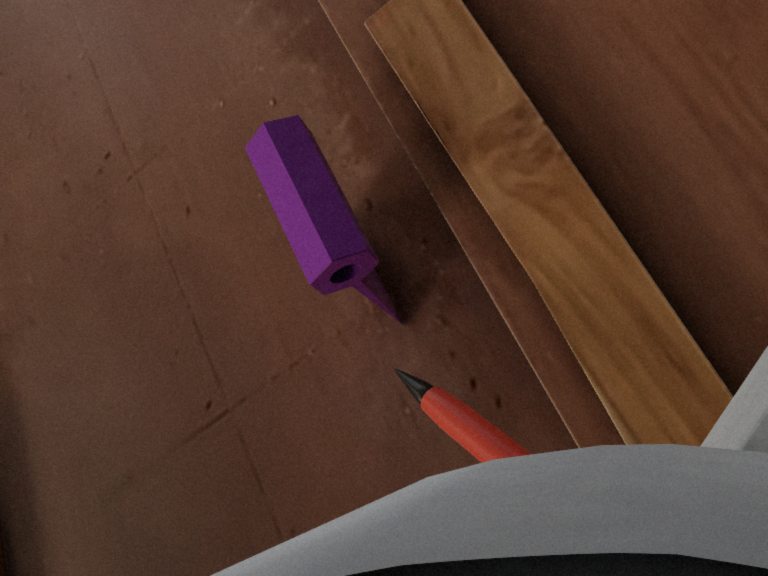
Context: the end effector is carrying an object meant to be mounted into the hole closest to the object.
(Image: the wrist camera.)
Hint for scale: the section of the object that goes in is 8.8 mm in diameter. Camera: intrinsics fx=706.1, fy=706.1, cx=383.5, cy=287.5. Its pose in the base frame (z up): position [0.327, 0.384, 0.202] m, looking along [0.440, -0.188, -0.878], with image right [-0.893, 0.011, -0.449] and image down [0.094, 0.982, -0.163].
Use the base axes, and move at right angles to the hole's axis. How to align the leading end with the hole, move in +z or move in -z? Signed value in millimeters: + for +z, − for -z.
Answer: 1.5
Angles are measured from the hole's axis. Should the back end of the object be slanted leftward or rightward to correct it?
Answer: It should be slanted leftward.
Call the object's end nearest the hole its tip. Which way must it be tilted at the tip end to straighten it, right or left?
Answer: right
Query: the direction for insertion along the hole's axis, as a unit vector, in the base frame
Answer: [0.47, -0.88, 0.00]
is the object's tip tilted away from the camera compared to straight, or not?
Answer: yes
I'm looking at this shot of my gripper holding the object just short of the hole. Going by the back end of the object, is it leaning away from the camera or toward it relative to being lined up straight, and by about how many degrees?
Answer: Toward the camera, 18°
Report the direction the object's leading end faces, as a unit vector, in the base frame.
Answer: [0.80, -0.58, -0.14]
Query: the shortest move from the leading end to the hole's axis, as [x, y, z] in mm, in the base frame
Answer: [-0.1, -0.1, 1.5]
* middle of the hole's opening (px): (345, 273)
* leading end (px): (395, 369)
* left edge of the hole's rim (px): (330, 281)
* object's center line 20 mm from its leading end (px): (447, 411)
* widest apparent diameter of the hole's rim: 34 px
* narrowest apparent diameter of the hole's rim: 14 px
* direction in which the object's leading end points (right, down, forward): [-0.66, -0.47, 0.59]
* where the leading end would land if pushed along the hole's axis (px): (347, 275)
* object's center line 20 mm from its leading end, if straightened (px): (427, 435)
